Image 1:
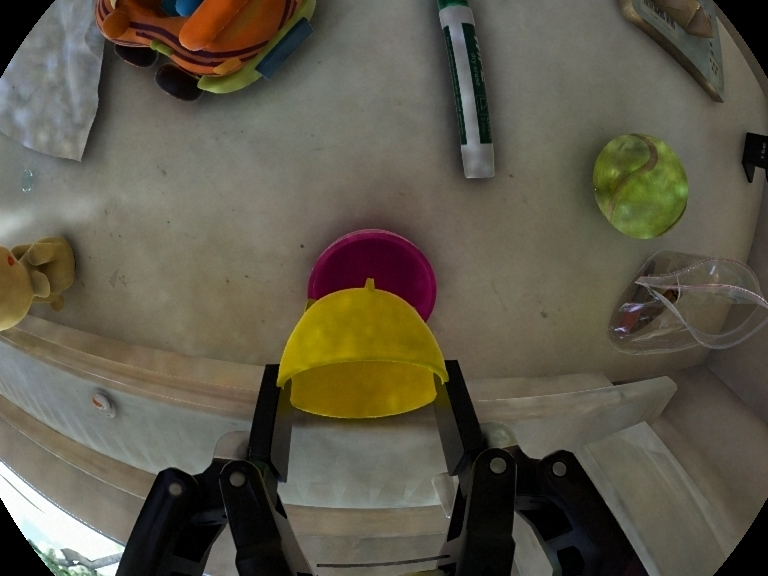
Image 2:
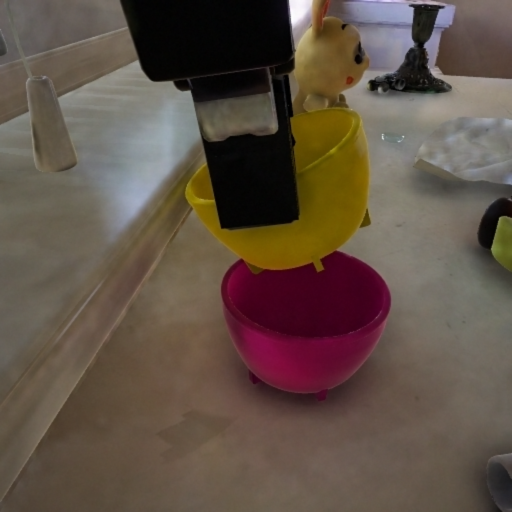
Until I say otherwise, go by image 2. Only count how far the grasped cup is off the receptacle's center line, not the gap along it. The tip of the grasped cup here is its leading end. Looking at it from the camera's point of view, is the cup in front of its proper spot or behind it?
behind
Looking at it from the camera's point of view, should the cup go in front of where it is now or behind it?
front
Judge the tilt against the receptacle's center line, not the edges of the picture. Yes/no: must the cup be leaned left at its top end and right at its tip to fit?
no
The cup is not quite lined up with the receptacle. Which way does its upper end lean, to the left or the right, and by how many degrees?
To the left, 25°
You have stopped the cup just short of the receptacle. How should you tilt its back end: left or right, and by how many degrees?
Right, 25°
